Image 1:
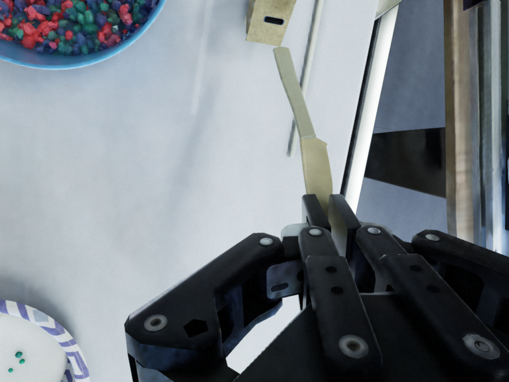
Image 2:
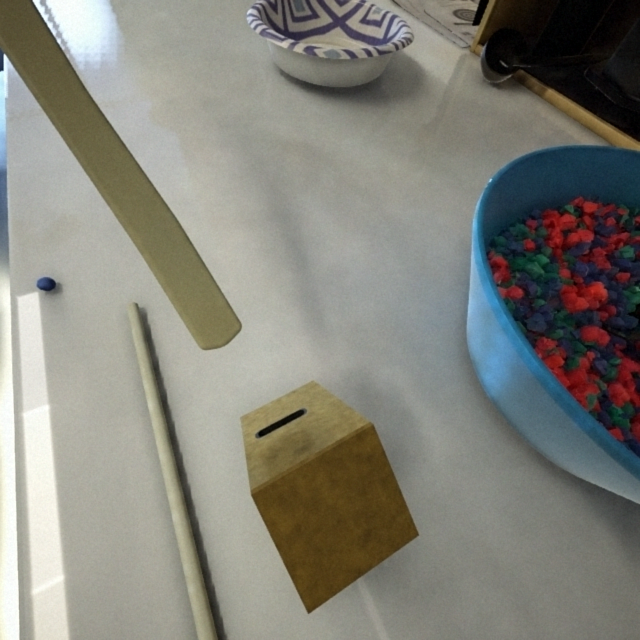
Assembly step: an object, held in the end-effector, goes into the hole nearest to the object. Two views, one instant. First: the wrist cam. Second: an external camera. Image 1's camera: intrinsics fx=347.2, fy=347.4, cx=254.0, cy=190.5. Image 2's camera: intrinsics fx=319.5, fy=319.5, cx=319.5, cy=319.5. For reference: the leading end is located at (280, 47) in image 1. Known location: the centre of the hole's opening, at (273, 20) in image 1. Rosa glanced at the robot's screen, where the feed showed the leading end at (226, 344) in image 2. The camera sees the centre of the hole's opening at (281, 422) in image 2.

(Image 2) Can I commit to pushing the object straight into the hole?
No. Swing the object's rear end 5 deg to the right and 9 deg further from the camera, pivoting on its leading end. Twist it 8 deg clockwise, as seen from its rear end. Shift the object 4.5 mm to the right. Then guide it straight in.
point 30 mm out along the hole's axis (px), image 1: (274, 51)
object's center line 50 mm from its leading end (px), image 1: (292, 98)
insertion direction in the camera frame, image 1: [0.01, -0.91, 0.41]
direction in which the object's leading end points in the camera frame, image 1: [-0.10, -0.84, 0.53]
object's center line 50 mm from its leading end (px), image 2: (110, 145)
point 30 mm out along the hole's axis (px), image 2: (235, 321)
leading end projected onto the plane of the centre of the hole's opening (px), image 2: (266, 430)
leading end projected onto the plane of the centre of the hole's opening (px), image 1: (279, 21)
